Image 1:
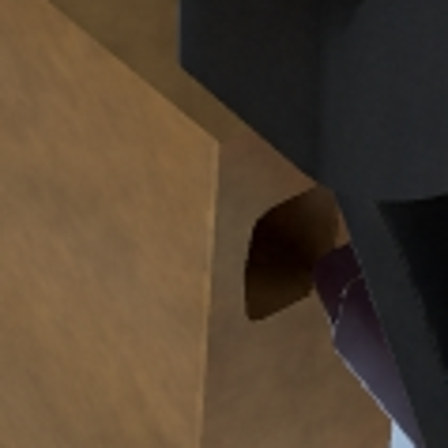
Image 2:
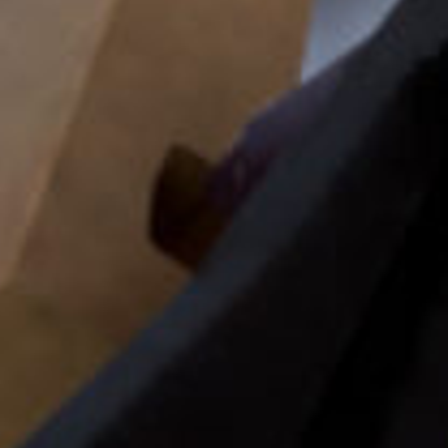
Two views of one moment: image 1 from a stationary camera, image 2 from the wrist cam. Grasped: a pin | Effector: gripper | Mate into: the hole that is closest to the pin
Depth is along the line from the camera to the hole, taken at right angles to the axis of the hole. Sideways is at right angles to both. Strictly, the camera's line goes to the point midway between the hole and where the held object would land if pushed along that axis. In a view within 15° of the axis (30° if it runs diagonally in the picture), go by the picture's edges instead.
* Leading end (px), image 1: [336, 263]
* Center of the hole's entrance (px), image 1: [291, 252]
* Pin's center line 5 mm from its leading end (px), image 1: [370, 304]
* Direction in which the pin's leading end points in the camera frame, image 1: [-0.54, -0.67, 0.51]
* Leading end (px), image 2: [224, 200]
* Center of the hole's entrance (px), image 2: [199, 213]
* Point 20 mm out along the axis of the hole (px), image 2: [356, 110]
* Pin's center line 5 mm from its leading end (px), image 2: [267, 170]
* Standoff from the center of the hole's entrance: 0.48 cm
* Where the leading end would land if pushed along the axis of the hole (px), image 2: [188, 223]
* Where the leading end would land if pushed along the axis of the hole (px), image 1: [300, 232]
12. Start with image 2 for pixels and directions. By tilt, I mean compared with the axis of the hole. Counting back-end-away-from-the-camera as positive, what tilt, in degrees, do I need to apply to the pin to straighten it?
-10 degrees
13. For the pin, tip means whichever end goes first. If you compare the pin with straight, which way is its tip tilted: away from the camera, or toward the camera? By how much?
Toward the camera, 10 degrees
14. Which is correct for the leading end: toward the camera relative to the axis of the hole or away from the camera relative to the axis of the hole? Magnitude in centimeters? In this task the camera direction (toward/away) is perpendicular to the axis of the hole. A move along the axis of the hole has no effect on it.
0.19 cm toward
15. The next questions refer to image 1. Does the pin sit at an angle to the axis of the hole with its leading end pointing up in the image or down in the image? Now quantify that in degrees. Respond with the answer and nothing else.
9 degrees up
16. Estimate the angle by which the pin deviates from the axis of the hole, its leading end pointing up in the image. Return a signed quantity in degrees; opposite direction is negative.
9
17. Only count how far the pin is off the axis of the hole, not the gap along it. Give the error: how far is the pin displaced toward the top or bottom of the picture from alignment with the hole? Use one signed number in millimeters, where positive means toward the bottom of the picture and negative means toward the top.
-1.7 mm
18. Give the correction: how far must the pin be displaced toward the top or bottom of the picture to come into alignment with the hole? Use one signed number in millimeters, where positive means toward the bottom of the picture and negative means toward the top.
+1.7 mm
